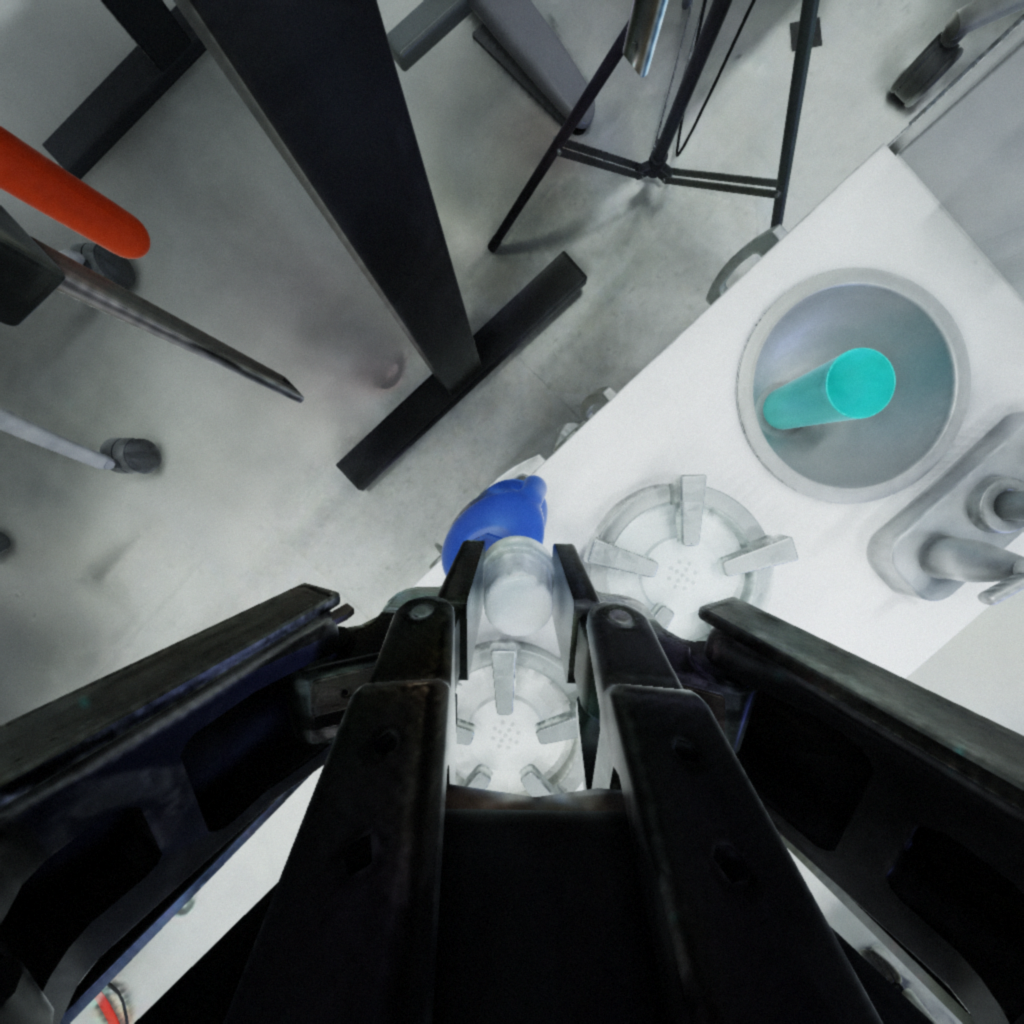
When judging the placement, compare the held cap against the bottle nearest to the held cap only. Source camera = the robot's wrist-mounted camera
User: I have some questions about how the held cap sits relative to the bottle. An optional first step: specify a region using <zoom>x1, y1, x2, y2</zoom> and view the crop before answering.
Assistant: <zoom>420, 490, 590, 660</zoom>
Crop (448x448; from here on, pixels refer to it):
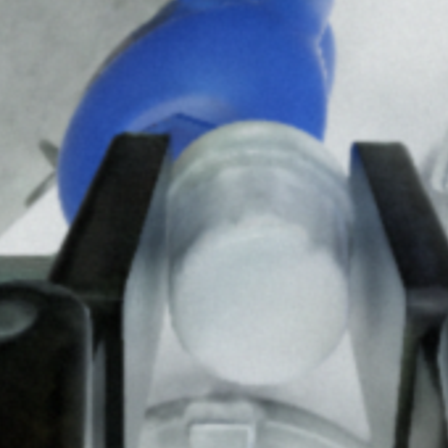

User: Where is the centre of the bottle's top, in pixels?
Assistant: x=179, y=181

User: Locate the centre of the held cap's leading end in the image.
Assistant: x=256, y=208

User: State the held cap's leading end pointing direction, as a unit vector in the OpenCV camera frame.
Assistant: [0.00, -0.29, 0.96]

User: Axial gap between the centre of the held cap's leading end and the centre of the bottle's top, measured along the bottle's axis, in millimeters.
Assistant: Can't tell exactly when looking along the axis: probably 19 to 34 mm. A side view would help.

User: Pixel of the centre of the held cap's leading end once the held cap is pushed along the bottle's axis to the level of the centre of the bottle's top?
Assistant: x=254, y=176

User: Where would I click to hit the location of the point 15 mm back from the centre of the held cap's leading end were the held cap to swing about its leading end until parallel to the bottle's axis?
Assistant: x=258, y=237

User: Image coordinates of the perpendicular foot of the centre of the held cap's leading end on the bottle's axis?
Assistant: x=166, y=213

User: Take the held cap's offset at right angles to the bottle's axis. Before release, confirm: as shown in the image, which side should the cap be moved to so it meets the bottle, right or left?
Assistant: Left

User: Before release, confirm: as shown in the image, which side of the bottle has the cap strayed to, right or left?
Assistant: Right

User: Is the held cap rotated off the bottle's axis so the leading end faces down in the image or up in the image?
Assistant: Up

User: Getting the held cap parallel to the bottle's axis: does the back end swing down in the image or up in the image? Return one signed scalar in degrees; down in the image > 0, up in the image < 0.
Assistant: -14
